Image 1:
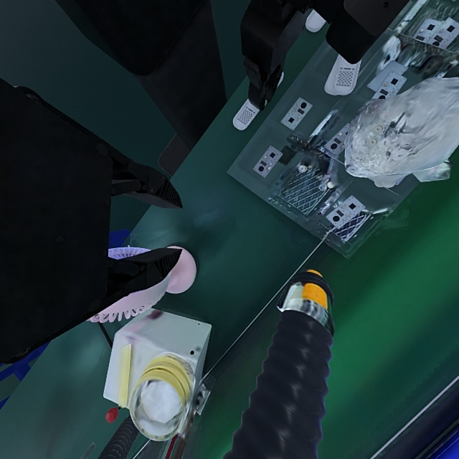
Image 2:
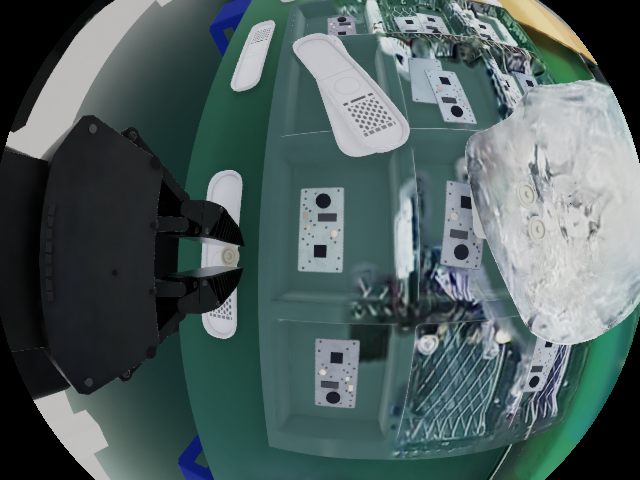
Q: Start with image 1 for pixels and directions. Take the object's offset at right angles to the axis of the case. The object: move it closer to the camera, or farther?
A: Farther
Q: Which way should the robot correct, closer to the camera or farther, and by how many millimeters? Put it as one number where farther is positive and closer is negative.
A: +9.7 mm
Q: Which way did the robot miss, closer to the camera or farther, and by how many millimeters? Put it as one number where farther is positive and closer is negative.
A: -9.7 mm
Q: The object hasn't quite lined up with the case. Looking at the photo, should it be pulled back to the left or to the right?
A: It should be pulled back to the left.
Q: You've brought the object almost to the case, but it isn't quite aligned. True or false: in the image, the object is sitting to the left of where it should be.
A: False
